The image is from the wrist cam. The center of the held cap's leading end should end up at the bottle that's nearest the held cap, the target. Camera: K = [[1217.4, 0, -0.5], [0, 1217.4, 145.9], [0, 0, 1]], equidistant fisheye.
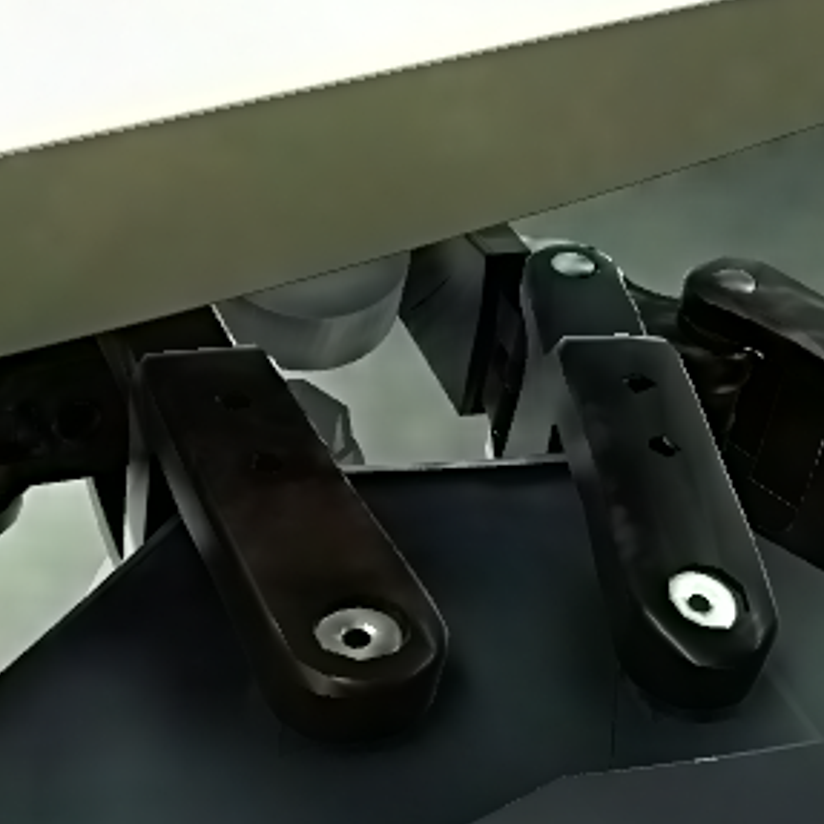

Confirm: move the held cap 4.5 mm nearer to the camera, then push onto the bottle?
No. Tilt the held cap's top 3 degrees to the left and 10 degrees further from the camera, pivoting on its leading end. Then make that move, and guide it straight on.
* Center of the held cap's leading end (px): [298, 291]
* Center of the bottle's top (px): [279, 428]
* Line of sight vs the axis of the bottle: 44 degrees
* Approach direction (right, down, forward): [0.08, 0.84, 0.53]
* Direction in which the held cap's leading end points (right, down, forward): [0.07, 0.73, 0.68]
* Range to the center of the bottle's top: 17.9 cm
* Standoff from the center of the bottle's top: 22.4 mm
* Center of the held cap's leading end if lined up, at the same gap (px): [291, 311]
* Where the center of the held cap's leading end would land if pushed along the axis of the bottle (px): [286, 407]
